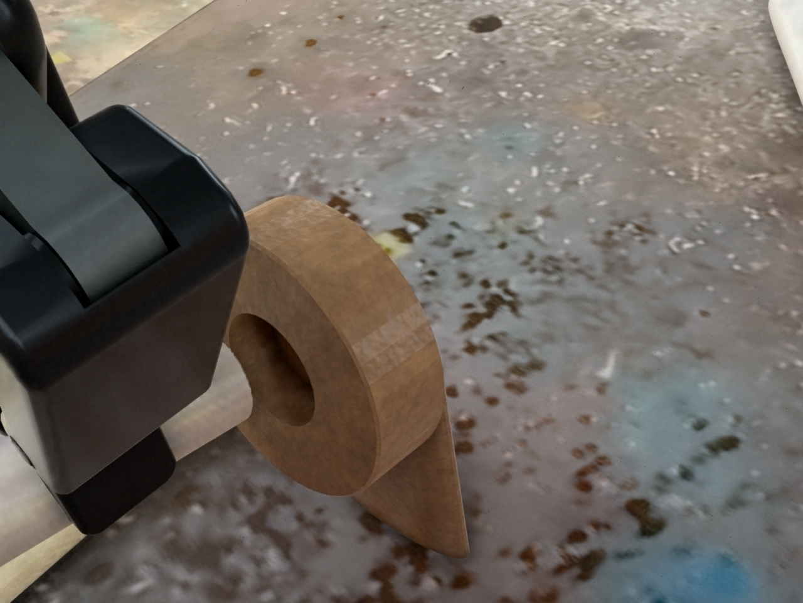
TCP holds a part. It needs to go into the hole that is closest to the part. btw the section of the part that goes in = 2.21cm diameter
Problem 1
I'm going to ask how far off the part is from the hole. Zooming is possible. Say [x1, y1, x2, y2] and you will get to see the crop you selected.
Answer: [0, 103, 500, 603]
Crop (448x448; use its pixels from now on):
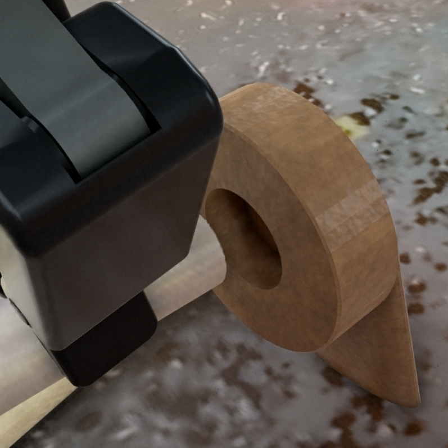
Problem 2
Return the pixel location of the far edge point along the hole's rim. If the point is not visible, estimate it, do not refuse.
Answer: (220, 252)
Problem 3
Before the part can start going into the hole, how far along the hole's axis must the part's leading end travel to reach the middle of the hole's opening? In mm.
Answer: 4.1 mm
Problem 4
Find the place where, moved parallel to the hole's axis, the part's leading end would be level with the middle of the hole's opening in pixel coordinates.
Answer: (212, 234)
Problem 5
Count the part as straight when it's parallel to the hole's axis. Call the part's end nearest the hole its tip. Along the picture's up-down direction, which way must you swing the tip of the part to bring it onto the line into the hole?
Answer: Upward
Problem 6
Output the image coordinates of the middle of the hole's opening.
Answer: (242, 239)
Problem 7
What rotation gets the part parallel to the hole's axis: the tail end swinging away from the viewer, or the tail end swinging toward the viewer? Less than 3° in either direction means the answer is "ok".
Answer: ok
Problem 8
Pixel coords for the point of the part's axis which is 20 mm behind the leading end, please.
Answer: (128, 282)
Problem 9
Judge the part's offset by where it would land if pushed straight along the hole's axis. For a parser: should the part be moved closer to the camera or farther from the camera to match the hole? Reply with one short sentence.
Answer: It should be moved closer to the camera.
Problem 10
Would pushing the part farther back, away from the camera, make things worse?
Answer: Yes
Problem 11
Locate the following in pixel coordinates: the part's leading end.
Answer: (199, 243)
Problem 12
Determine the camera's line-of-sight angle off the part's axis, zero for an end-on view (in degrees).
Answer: 66°
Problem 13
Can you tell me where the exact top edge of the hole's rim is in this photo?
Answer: (211, 190)
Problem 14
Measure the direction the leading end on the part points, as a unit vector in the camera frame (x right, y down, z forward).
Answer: [0.71, -0.41, 0.57]
